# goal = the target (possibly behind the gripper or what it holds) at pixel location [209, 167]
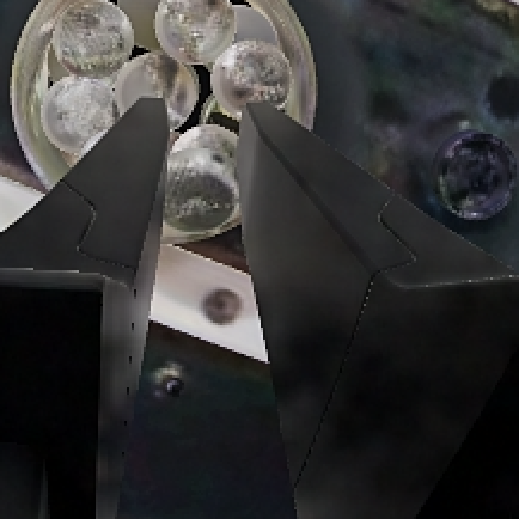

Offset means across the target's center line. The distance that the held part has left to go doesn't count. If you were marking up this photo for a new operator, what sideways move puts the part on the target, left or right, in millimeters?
Right, 2.9 mm

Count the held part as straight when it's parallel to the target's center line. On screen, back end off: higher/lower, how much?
Lower, 19.8°

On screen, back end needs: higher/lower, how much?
Higher, 19.8°

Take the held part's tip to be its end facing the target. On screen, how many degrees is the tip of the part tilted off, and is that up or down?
19.8°, up
